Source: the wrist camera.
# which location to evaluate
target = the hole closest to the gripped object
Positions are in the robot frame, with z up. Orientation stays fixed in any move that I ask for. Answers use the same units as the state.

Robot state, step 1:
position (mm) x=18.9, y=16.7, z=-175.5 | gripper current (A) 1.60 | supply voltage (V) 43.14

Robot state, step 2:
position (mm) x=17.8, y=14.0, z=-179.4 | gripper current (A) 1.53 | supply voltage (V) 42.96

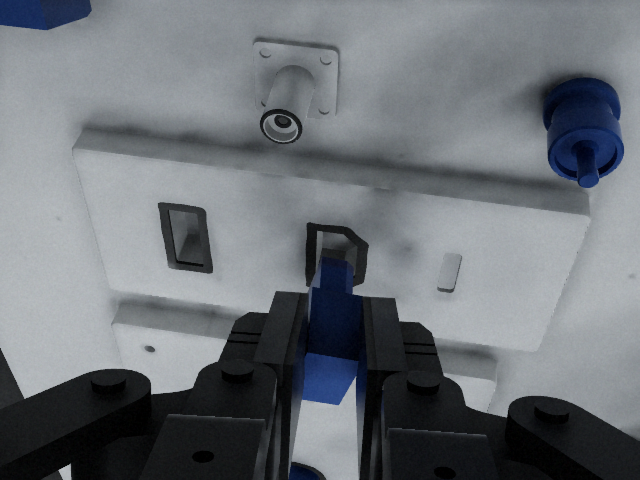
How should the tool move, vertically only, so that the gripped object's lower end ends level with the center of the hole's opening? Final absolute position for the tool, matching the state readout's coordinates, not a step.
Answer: x=17.8, y=14.0, z=-186.0

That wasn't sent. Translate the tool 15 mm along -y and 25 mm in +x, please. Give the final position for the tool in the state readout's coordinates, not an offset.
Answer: x=42.8, y=-1.0, z=-179.4

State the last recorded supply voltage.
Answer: 42.96 V
